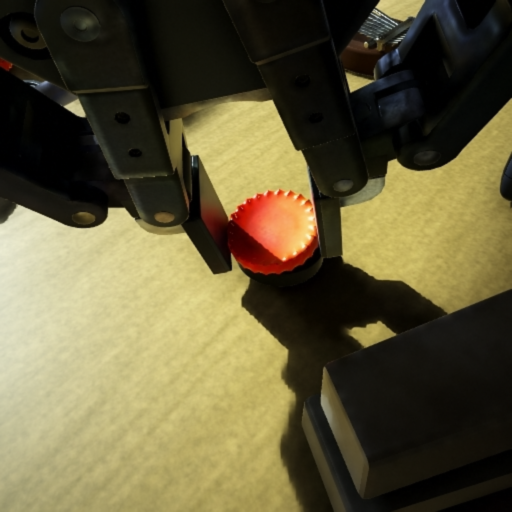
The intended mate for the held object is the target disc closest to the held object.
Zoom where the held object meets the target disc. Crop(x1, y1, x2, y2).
crop(150, 150, 350, 350)
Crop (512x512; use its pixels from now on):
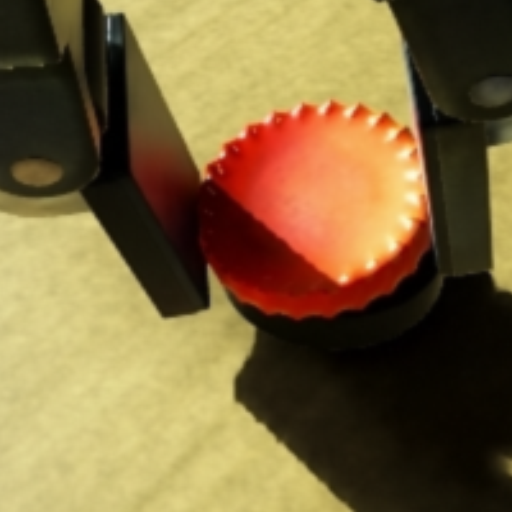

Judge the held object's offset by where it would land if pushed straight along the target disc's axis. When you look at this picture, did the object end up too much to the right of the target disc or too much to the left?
left

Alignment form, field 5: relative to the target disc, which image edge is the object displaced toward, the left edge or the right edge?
Left edge

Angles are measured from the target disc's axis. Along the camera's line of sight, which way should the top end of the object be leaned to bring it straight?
Away from the camera

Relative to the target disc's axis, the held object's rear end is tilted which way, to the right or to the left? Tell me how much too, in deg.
left, 11 degrees

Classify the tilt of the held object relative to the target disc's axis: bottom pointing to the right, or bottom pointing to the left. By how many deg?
right, 11 degrees

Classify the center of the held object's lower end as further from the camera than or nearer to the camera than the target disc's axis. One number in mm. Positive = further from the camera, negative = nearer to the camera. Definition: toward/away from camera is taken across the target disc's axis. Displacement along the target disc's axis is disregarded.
-4

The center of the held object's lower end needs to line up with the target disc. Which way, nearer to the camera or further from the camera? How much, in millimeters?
further, 4 mm
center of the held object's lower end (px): x=319, y=220
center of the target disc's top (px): x=332, y=233
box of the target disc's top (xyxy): [217, 159, 446, 317]
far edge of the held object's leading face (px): x=318, y=129
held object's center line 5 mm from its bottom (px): x=313, y=197
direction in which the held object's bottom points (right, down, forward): [0.21, 0.55, 0.81]
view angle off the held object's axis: 38 degrees
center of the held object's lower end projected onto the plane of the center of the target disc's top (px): x=319, y=253
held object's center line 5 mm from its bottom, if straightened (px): x=320, y=192
